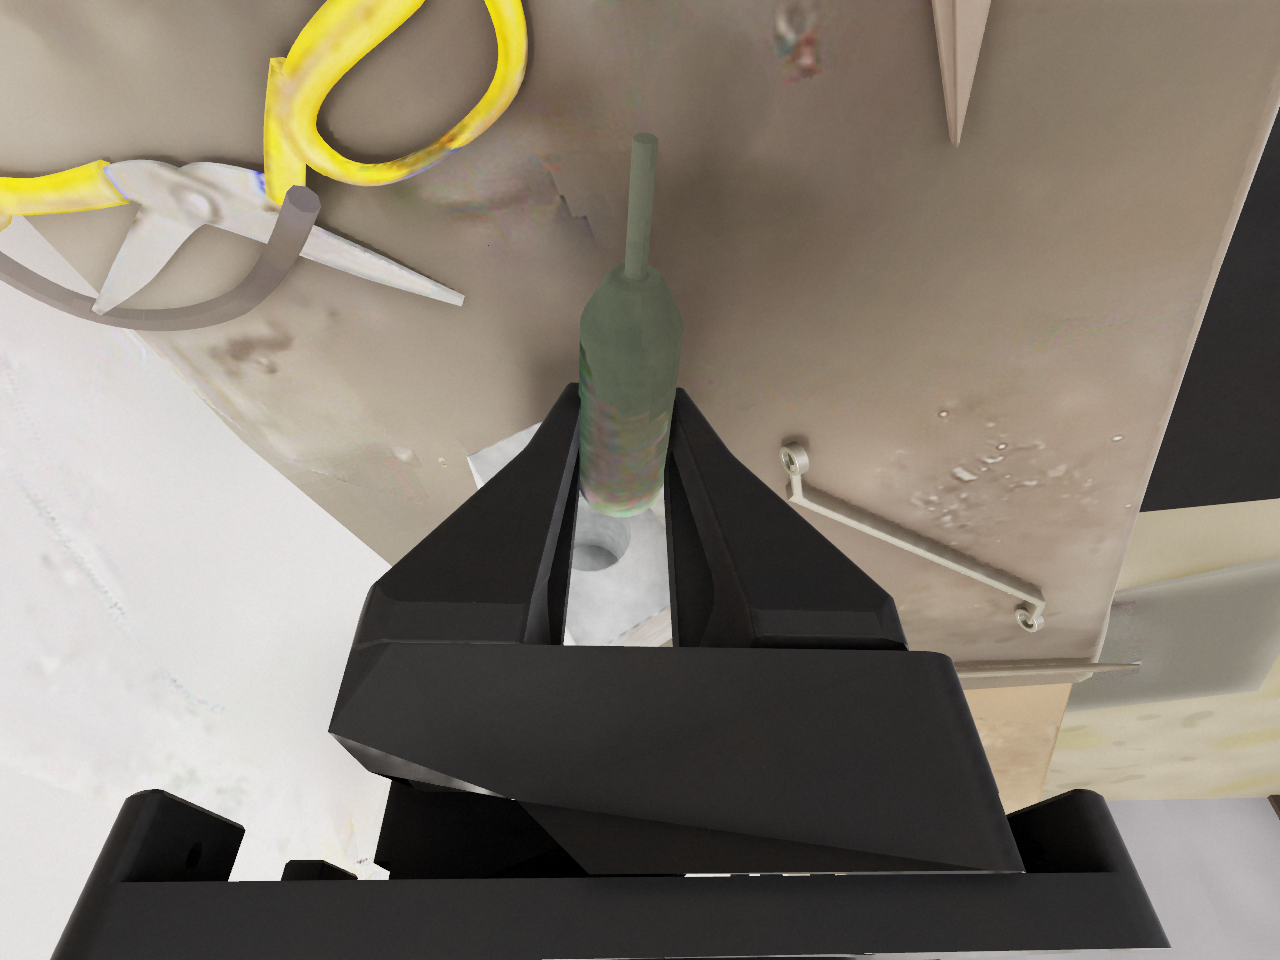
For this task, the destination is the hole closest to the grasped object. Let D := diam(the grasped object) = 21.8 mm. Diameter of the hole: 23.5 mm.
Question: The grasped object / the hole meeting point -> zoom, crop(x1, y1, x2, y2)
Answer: crop(330, 90, 850, 610)
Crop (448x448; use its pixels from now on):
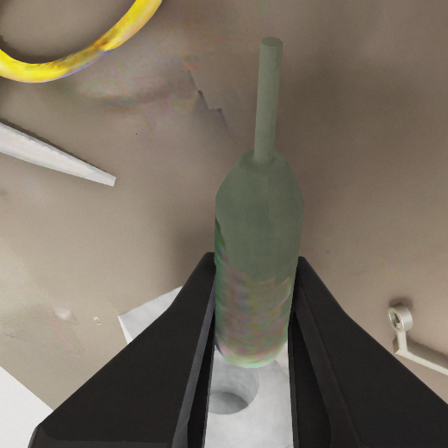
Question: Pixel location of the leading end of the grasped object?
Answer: (249, 341)
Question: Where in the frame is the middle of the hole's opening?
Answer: (224, 381)
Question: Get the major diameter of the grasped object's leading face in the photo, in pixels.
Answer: 70
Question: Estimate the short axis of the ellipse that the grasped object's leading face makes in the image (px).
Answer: 54
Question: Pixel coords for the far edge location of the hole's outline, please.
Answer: (226, 349)
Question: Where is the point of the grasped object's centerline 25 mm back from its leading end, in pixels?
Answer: (254, 280)
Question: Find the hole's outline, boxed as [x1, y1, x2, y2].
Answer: [188, 349, 259, 414]
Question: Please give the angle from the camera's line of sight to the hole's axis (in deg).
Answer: 23
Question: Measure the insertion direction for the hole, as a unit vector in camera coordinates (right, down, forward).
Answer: [-0.08, 0.46, 0.88]
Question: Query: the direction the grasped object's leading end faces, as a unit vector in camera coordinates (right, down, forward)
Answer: [-0.07, 0.65, 0.76]
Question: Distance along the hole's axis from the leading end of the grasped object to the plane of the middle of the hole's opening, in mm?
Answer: 25 mm
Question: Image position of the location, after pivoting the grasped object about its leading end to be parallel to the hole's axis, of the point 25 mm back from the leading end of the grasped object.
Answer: (254, 296)
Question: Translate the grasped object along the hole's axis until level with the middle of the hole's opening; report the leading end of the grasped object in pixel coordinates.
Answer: (246, 375)
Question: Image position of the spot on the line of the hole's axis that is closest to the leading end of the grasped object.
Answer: (224, 347)
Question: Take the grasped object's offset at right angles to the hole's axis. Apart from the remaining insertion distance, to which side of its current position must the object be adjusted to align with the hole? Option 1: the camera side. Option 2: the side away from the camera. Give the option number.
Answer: 1
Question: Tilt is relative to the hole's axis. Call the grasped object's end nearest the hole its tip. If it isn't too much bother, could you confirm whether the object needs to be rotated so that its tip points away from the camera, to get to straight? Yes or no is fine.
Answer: Yes
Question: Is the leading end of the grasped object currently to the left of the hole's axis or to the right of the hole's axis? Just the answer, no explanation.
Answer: right
